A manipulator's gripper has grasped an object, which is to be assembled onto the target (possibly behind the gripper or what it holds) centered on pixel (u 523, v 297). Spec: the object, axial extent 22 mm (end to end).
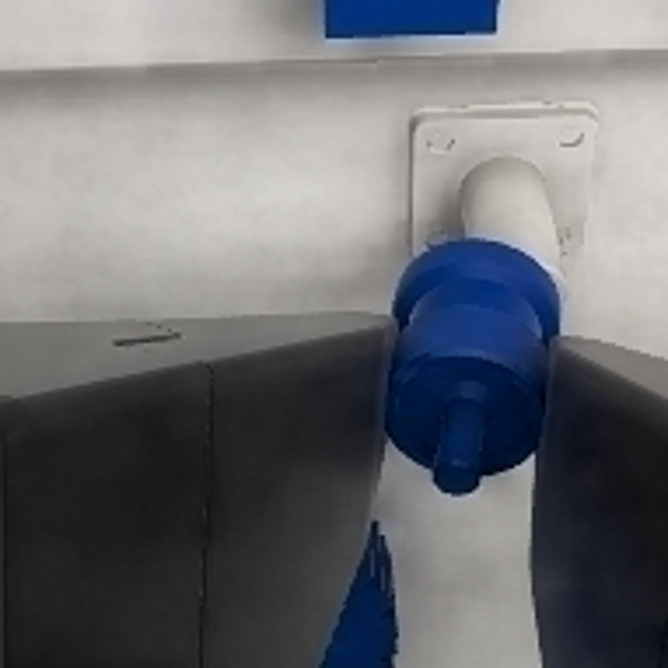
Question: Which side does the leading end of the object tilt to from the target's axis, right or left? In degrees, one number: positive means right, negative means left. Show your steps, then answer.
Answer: Leading end at [477, 305]
20 mm back along its center line: [457, 465]
If it were straight, that would be at [509, 491]
The difference has a component of 44.9 px left
At about 13.43 px/mm, that's 44.9 / 13.43 = 3.3 mm
Its back end leans asin(3.3 / 20) = 9° that way, so its leading end points right
Answer: 9

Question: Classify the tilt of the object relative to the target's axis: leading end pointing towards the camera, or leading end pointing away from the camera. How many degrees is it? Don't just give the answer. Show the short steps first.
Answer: Leading end at [477, 305]
20 mm back along its center line: [457, 465]
If it were straight, that would be at [509, 491]
The difference has a component of 28.4 px towards the camera
At about 8.45 px/mm, that's 28.4 / 8.45 = 3.4 mm
Its back end leans asin(3.4 / 20) = 10° that way, so its leading end points away from the camera
Answer: away, 10°

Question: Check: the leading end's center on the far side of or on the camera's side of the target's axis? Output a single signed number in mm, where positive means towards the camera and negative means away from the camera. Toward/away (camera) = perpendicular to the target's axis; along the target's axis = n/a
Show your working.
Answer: Leading end at [477, 305], target at [523, 297]
Gap along the axis ≈ 5.0 mm
Pushed straight on, it lands at [471, 264]
Its miss has a component of 41.8 px towards the camera
Scale that way ≈ 8.07 px/mm
Offset = 41.8 / 8.07 = 5.2 mm
Answer: 5.2

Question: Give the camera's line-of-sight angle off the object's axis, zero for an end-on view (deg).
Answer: 37°

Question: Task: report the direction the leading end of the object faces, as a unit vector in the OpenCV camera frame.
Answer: [0.08, -0.56, 0.83]

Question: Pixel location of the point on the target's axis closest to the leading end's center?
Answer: [531, 337]

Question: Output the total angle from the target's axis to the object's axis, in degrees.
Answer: 14°
